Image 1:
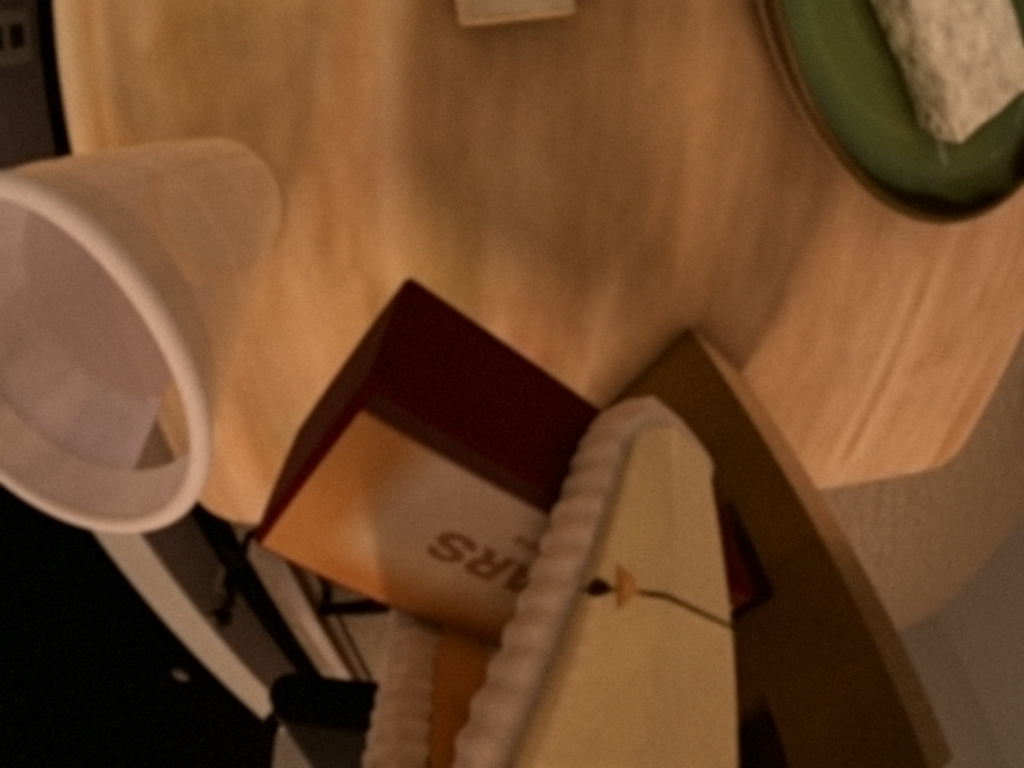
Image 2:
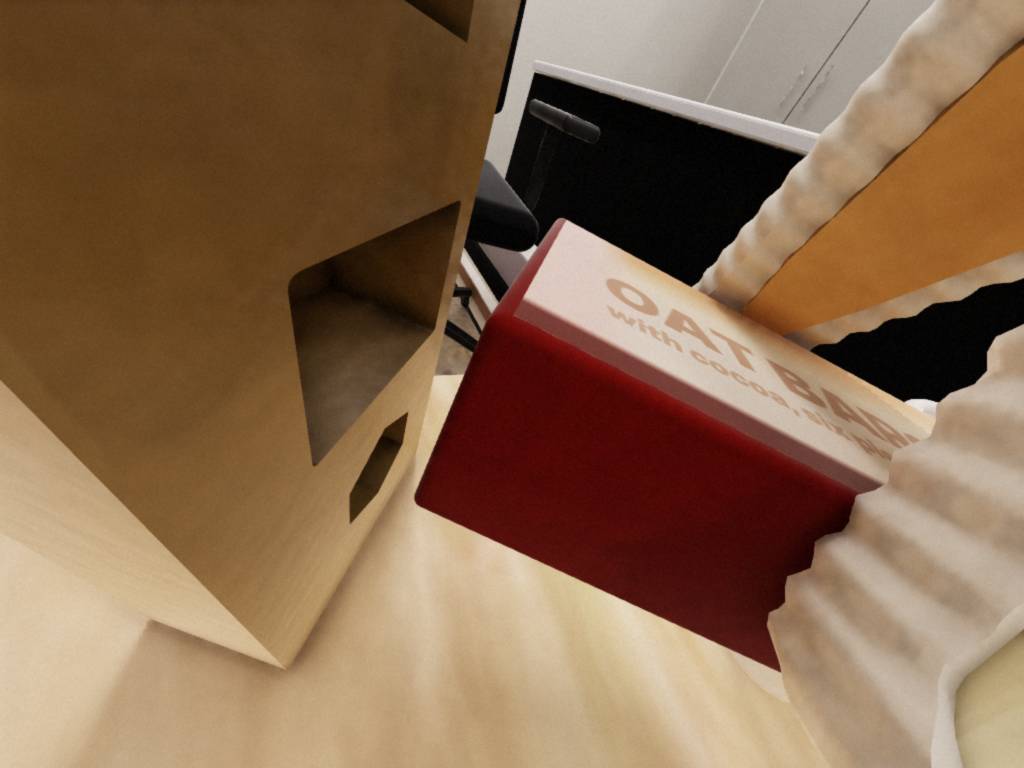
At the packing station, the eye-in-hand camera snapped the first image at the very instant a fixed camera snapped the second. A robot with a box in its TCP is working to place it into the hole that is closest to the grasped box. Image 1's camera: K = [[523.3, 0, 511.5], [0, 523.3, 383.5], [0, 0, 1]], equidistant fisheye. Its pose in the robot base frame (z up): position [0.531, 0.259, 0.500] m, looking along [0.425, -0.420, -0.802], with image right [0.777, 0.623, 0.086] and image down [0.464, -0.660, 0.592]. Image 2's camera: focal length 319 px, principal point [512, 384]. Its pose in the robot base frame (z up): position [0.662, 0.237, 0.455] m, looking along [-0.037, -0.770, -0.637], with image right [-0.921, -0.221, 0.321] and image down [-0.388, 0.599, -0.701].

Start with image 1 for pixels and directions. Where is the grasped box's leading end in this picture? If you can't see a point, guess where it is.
[661, 588]
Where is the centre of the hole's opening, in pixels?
[686, 589]
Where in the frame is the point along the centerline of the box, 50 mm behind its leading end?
[549, 534]
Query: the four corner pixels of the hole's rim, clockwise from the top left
[614, 582], [731, 498], [775, 595], [637, 675]
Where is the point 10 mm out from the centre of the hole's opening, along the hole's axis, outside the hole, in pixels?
[670, 583]
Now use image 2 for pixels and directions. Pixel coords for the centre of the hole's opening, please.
[397, 316]
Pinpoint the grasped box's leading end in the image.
[495, 337]
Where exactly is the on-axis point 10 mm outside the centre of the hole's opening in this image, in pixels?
[436, 333]
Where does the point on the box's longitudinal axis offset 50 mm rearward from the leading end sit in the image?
[695, 439]
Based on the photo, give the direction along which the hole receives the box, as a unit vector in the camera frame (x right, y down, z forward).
[-0.92, -0.39, -0.04]
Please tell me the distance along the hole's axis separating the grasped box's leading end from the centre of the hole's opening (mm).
23.7 mm
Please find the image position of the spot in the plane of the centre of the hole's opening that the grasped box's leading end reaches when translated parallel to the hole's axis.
[391, 293]
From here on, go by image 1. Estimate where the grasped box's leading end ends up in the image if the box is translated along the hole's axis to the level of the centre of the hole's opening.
[700, 602]
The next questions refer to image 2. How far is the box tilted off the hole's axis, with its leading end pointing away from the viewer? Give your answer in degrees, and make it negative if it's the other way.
-1
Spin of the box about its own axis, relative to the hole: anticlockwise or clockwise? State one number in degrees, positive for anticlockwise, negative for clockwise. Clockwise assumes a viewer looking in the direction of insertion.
-1
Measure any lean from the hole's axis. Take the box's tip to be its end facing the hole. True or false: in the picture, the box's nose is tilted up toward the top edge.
True
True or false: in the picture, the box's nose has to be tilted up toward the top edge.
False
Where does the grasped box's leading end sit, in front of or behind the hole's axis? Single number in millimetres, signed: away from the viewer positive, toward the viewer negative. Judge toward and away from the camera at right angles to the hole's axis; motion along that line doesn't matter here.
-7.7
